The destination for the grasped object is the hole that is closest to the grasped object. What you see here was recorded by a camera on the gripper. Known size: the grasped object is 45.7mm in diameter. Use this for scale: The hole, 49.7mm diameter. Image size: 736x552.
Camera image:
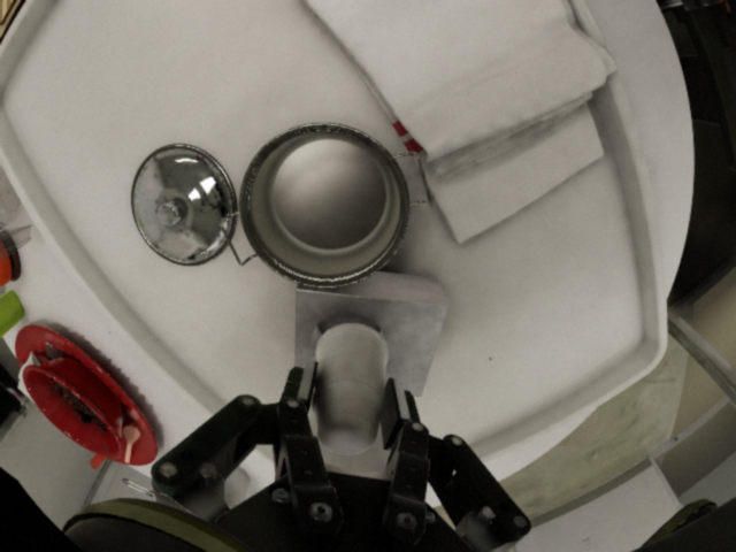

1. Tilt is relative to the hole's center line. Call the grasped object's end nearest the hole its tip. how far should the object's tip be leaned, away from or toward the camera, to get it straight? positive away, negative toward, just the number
-4°

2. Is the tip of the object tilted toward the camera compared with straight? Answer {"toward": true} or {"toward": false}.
{"toward": false}

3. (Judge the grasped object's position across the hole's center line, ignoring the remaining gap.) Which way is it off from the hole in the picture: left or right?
Right

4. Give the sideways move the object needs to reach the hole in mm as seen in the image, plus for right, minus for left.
-3.1 mm

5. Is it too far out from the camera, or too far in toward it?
Too far in toward the camera, 4.6 mm.
